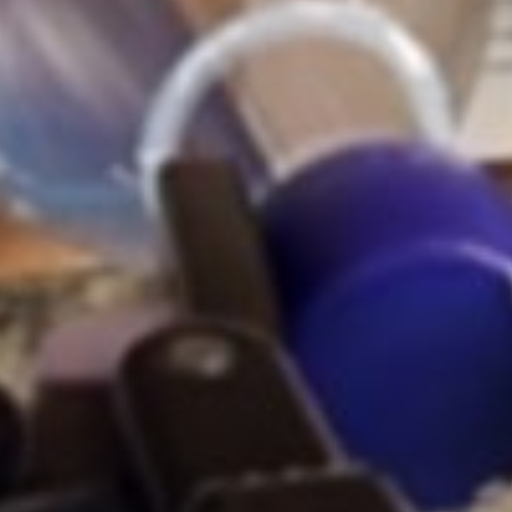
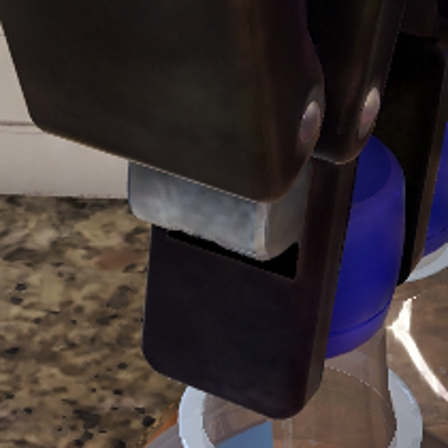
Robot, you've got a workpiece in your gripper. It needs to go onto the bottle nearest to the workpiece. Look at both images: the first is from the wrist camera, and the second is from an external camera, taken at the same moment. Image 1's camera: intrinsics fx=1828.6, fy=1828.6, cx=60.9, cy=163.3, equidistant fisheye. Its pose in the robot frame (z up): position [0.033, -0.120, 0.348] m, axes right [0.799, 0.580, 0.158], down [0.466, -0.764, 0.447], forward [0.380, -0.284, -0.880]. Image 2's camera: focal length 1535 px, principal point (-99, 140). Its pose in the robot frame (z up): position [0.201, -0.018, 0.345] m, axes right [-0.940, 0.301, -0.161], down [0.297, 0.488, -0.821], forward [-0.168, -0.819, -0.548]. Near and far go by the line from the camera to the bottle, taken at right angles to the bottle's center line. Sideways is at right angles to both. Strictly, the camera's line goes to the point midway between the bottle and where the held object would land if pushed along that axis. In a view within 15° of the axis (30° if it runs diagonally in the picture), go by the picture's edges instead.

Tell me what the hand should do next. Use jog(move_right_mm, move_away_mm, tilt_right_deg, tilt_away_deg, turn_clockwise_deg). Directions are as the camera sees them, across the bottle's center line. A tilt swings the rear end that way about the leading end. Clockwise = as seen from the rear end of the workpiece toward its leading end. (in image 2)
jog(2.9, 0.4, -7, -4, 0)
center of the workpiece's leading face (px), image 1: (377, 280)
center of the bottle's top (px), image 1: (349, 236)
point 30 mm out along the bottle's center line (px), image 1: (455, 412)
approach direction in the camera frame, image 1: [-0.16, -0.45, 0.88]
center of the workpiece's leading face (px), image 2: (272, 295)
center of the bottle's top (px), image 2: (295, 319)
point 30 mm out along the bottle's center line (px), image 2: (290, 135)
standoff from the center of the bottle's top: 4.5 mm
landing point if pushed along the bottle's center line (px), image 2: (273, 321)
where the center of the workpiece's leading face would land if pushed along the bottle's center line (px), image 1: (363, 256)
